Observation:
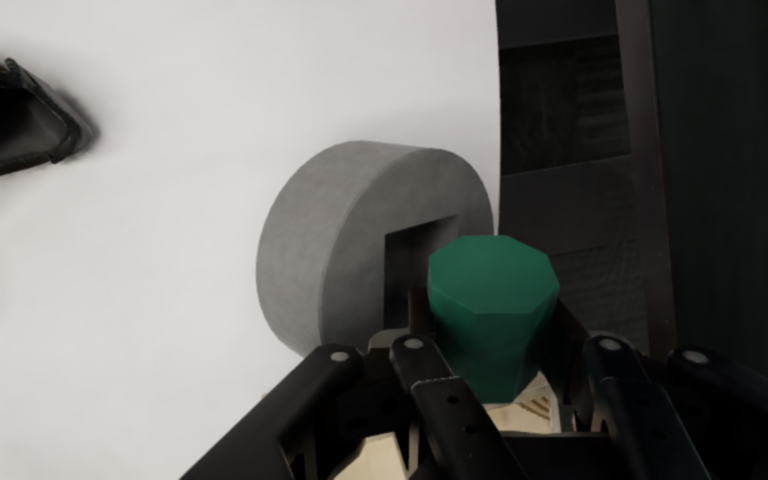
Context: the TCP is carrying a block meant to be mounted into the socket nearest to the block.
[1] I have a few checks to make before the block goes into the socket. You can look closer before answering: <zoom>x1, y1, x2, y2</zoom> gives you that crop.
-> <zoom>320, 120, 600, 400</zoom>
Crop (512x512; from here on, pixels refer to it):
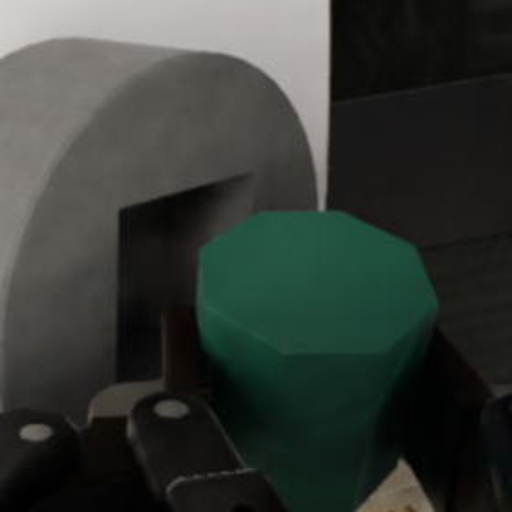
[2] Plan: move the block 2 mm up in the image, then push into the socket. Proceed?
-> Not yet. Swing the block's back end 9 deg up in the image and 7 deg toward the camera, pivoting on its leading end. Turn it 13 deg clockwise, as seen from its back end. Then make that move, and slide it straight in.
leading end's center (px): (221,313)
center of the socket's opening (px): (187,288)
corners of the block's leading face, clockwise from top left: (192,249), (259,207), (244,365), (185,411)
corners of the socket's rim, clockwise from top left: (117,207), (254,171), (243,353), (115,416)
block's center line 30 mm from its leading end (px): (356,395)
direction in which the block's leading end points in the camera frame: [-0.69, -0.40, 0.60]
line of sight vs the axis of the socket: 53 deg
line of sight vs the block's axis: 62 deg
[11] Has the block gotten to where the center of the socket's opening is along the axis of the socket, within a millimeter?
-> no
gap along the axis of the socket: 10 mm
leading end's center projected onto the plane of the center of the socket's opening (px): (183,298)
